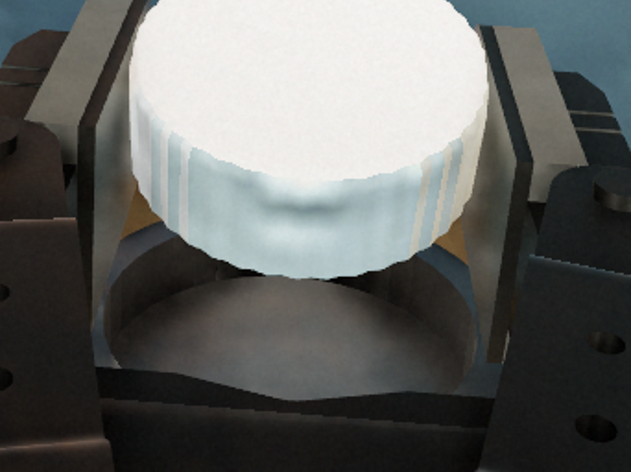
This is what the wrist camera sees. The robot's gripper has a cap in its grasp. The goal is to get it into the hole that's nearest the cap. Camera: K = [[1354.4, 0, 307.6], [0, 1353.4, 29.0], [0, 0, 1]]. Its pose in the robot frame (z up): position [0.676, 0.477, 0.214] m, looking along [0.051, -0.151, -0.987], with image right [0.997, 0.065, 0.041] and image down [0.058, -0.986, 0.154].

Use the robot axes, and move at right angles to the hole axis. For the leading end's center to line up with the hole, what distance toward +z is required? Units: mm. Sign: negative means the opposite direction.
5.8
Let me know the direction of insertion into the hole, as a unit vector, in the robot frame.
[0.00, -0.97, -0.24]
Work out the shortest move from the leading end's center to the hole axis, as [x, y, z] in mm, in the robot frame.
[-0.3, -1.4, 5.8]
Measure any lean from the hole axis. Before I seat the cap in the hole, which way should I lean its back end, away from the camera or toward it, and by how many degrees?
Away from the camera, by 16 degrees.
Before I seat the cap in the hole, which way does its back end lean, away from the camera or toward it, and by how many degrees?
Toward the camera, by 16 degrees.
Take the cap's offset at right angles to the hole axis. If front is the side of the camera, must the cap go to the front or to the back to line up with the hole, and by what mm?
To the front, 6.0 mm.
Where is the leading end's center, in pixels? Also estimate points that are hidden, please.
(303, 148)
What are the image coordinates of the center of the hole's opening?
(291, 315)
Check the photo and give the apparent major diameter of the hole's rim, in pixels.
374 px
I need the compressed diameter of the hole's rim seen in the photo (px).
218 px
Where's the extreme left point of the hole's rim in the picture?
(105, 300)
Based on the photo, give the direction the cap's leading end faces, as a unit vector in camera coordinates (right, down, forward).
[-0.06, 0.78, 0.62]
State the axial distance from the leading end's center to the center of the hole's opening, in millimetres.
18.4 mm
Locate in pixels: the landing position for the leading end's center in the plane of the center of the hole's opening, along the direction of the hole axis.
(292, 286)
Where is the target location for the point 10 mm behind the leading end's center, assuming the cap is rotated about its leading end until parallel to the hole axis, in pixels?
(310, 68)
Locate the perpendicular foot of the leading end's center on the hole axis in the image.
(302, 174)
